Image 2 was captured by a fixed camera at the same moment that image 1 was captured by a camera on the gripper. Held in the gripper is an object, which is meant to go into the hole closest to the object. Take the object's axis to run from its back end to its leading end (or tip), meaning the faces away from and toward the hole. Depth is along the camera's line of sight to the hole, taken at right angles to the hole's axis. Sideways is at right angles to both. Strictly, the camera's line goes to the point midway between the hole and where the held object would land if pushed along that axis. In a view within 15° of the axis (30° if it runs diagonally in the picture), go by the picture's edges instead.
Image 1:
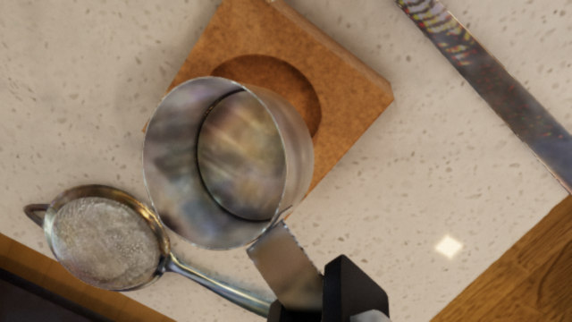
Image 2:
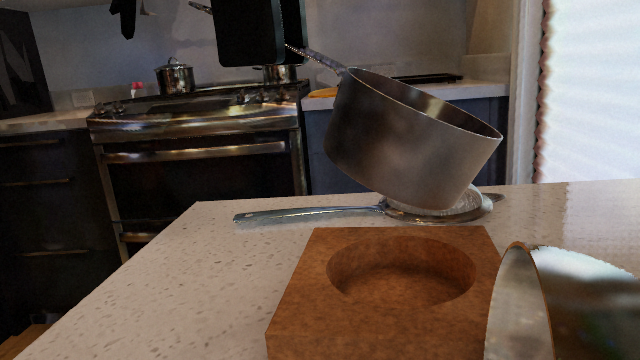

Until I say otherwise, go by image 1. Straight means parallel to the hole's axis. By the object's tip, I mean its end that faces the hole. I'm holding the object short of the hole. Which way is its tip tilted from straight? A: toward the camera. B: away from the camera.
B

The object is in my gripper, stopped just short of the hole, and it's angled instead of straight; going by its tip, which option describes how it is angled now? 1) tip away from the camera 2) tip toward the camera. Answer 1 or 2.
1

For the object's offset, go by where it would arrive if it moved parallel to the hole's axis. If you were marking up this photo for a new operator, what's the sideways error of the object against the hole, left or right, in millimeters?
Right, 3.1 mm

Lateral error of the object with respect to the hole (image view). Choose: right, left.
Right

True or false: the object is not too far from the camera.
True

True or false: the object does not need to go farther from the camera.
False

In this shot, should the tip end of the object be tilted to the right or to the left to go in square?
It should be tilted to the left.

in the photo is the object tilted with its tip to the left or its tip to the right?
right
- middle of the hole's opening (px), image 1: (258,117)
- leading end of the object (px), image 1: (251,156)
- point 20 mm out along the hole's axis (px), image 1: (250,136)
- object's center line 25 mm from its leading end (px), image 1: (212,164)
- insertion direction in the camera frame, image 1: [0.11, -0.46, 0.88]
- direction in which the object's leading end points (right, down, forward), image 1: [0.43, -0.12, 0.89]
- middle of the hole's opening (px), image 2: (398,265)
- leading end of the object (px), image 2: (387,171)
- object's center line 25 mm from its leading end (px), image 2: (419,107)
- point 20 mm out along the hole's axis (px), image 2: (396,217)
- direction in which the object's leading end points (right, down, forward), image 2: [-0.36, 0.85, 0.38]
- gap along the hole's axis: 39.2 mm
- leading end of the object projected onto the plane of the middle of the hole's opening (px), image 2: (391,269)
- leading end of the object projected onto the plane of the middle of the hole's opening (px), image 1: (266,116)

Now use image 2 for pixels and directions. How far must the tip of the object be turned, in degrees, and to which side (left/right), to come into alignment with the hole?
27 degrees, right

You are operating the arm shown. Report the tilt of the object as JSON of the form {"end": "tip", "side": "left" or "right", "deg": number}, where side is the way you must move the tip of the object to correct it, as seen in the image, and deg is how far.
{"end": "tip", "side": "right", "deg": 27}
